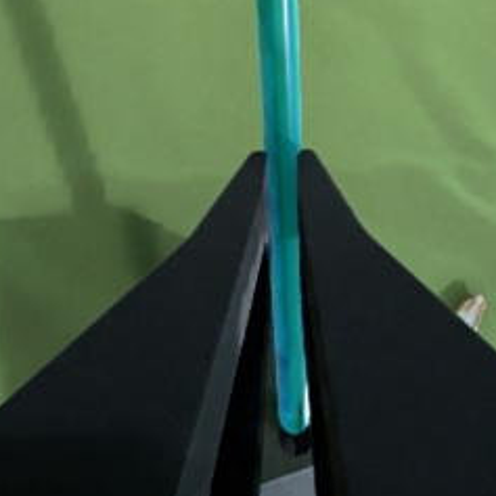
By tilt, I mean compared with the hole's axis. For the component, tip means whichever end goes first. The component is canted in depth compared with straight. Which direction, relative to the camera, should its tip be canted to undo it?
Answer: Toward the camera
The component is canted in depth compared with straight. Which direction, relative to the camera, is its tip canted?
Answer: Away from the camera
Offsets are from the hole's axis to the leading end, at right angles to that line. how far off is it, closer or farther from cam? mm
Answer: farther, 1.8 mm
